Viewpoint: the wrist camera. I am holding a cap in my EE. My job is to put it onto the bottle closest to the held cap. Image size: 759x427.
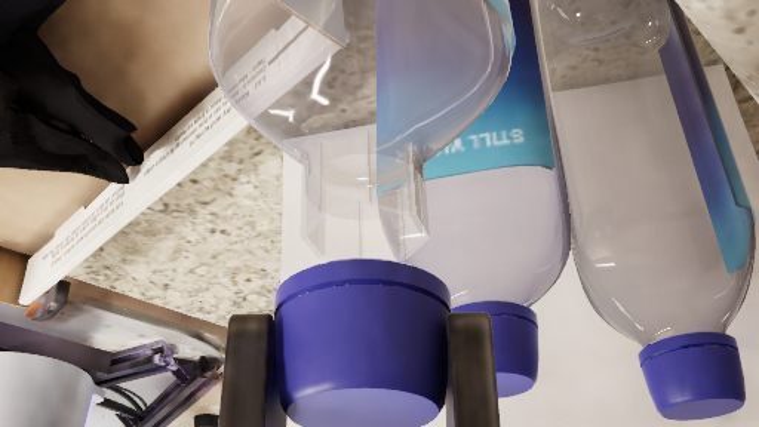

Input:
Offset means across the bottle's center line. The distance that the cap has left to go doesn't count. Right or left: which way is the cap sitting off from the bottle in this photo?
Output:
left
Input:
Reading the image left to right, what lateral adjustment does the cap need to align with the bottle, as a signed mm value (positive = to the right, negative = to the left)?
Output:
+0.8 mm
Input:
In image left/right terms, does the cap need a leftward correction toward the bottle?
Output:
No
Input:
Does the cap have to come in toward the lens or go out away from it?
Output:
out
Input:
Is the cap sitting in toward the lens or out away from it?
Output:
in
